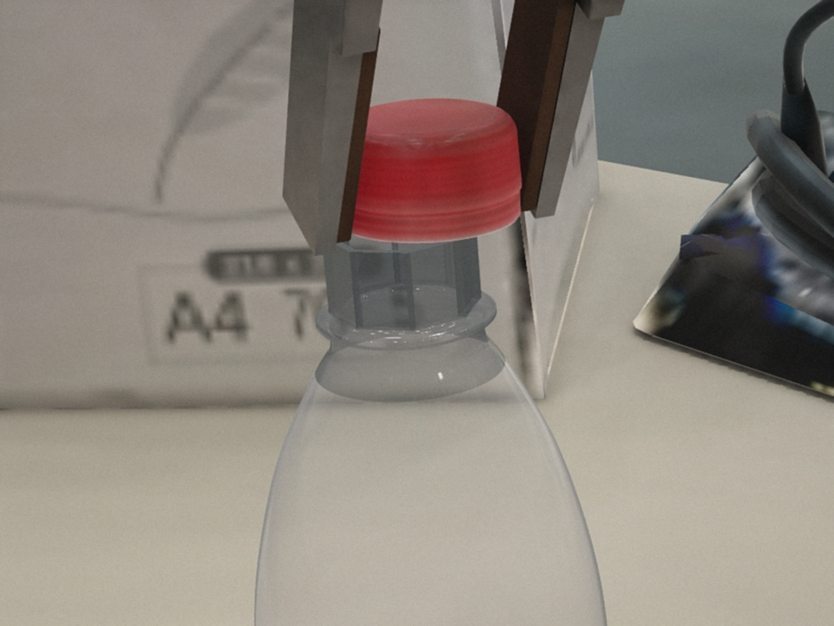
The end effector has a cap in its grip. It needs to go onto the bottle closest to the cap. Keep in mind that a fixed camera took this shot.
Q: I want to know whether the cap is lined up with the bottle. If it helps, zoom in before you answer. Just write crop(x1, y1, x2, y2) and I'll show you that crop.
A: crop(210, 0, 570, 360)
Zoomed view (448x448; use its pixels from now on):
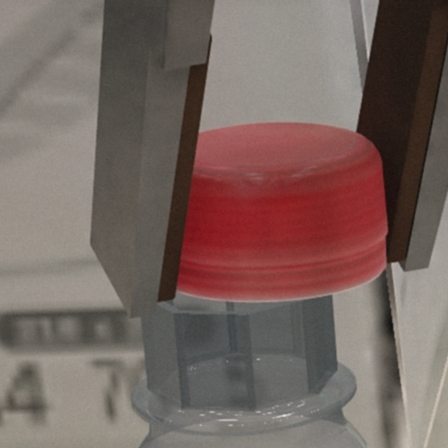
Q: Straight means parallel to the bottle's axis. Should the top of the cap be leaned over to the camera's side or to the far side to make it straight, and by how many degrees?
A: To the camera's side, 2 degrees.
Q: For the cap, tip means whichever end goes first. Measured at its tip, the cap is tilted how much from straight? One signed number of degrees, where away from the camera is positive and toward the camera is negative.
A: -2°
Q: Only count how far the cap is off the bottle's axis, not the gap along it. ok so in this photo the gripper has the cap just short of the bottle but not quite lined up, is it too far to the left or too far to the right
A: too far to the right
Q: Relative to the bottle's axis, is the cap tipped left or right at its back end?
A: Right
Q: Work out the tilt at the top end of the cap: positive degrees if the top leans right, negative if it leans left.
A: +2°
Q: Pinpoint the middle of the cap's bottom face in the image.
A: (272, 271)
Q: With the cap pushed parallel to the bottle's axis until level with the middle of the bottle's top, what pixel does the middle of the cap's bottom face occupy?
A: (274, 290)
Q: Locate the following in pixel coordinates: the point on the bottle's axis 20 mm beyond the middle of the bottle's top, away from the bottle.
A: (224, 148)
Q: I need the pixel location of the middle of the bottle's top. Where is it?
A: (235, 285)
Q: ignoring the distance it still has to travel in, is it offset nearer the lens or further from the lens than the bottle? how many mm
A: nearer the lens, 4 mm
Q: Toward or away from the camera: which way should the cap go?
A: Away from the camera
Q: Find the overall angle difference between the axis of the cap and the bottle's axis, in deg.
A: 3°
